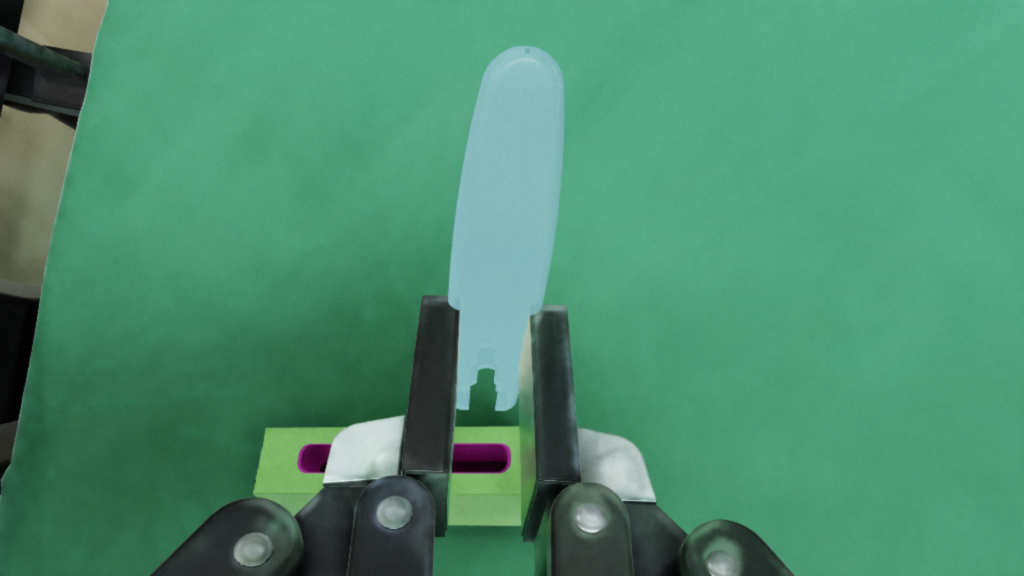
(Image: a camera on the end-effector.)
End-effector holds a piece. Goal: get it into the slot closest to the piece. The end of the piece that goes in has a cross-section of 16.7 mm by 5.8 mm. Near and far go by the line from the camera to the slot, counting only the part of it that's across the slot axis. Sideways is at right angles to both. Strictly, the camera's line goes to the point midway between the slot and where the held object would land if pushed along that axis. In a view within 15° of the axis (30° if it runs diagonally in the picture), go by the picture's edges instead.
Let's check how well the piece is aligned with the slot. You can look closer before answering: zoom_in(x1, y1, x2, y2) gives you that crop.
zoom_in(330, 260, 610, 540)
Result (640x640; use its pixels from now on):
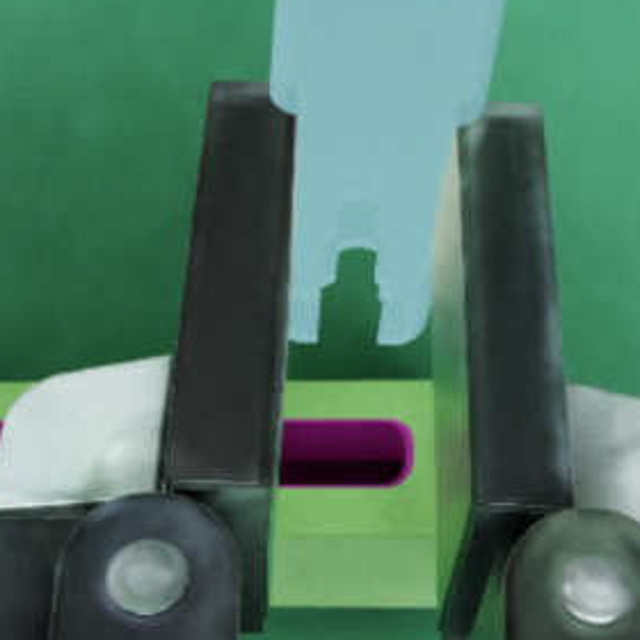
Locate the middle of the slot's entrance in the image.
(326, 453)
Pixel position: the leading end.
(348, 317)
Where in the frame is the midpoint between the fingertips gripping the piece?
(369, 164)
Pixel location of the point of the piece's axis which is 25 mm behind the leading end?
(360, 227)
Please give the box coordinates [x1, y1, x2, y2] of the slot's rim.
[246, 421, 406, 485]
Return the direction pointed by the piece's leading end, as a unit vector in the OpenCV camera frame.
[-0.08, 0.47, 0.88]
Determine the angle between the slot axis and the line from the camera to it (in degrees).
19.1
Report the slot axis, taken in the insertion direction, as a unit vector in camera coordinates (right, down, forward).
[0.10, 0.49, 0.87]
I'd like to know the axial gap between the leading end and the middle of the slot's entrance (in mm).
19.5
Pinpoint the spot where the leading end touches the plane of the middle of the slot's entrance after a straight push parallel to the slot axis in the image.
(371, 379)
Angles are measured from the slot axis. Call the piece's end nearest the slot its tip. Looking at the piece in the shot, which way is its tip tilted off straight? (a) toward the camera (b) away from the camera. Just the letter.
b
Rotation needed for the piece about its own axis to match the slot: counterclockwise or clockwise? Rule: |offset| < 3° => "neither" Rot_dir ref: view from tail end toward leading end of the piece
neither
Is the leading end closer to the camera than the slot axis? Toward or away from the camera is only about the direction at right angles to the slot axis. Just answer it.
No
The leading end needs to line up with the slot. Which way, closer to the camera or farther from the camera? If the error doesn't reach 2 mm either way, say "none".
Closer
